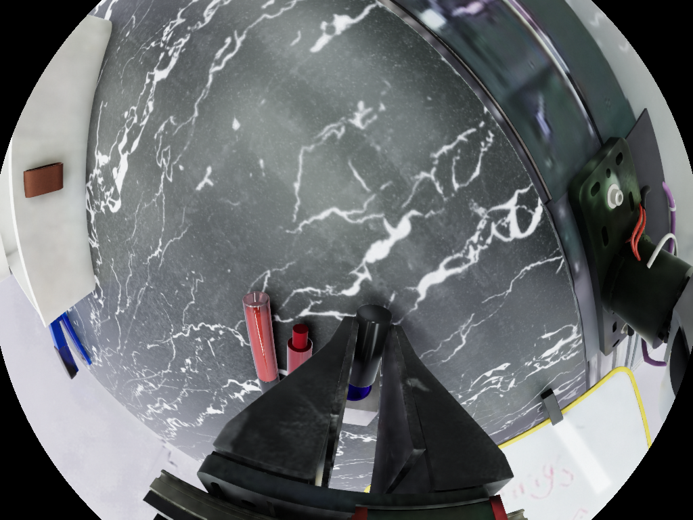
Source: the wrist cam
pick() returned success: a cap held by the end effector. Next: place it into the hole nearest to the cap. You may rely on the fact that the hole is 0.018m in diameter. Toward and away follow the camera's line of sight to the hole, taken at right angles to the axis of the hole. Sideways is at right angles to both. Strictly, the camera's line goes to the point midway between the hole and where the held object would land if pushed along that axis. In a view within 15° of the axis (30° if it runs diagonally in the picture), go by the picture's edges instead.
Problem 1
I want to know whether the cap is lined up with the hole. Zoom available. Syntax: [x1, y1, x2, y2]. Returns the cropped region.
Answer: [260, 250, 410, 400]
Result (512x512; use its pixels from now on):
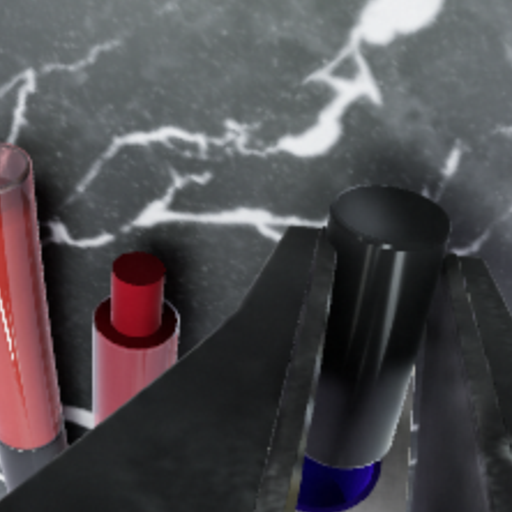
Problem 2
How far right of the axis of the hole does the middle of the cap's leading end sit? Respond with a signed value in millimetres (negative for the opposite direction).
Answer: +1.7
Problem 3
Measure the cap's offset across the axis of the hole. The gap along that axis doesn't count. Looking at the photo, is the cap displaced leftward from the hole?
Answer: No
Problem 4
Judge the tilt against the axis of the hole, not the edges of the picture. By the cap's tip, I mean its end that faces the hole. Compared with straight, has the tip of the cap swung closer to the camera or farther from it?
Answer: closer
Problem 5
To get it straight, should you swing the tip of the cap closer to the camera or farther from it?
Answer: farther
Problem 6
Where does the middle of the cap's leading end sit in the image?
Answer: (340, 433)
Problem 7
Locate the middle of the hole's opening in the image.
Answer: (318, 456)
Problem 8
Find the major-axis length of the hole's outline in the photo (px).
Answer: 113
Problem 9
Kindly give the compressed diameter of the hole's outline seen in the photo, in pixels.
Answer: 98
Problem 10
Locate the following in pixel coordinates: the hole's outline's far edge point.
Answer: (337, 412)
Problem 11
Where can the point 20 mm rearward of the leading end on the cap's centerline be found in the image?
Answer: (364, 332)
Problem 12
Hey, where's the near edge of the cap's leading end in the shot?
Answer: (323, 467)
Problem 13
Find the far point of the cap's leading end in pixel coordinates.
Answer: (354, 402)
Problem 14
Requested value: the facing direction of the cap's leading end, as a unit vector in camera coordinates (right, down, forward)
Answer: [-0.14, 0.94, 0.31]
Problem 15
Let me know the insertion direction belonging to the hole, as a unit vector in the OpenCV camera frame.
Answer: [-0.14, 0.79, 0.60]
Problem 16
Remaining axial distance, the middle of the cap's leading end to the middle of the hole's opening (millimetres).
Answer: 9.7 mm
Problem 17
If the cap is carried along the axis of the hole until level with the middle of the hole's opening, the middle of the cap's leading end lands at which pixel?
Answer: (328, 458)
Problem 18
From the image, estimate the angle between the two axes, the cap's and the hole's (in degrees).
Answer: 19
